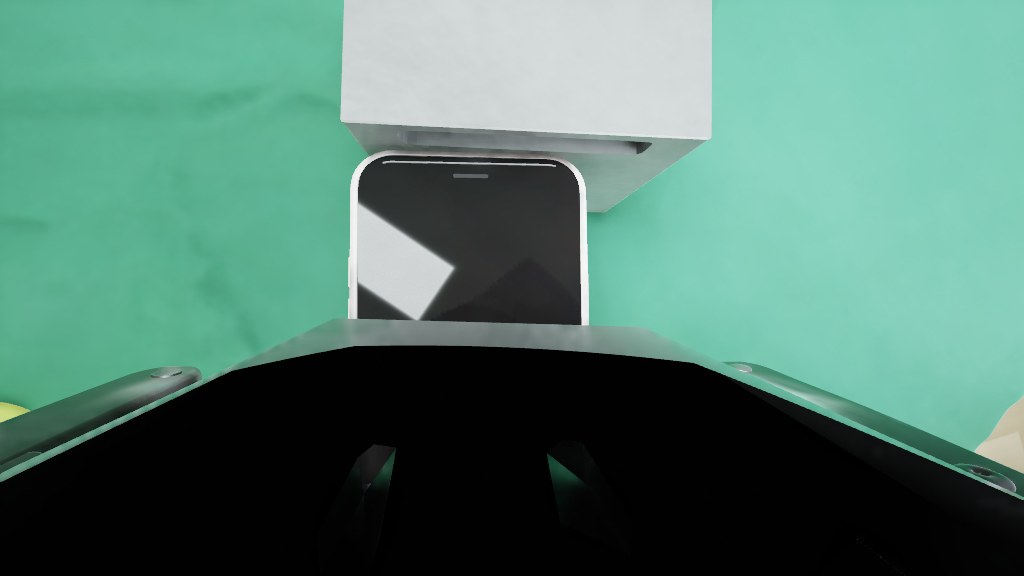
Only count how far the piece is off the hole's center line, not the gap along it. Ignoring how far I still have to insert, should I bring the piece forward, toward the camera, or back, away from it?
I should bring it forward.

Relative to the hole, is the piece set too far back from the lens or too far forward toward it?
Too far back from the lens, 9.5 mm.

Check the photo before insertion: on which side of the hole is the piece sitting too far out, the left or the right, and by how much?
The left, 17.0 mm
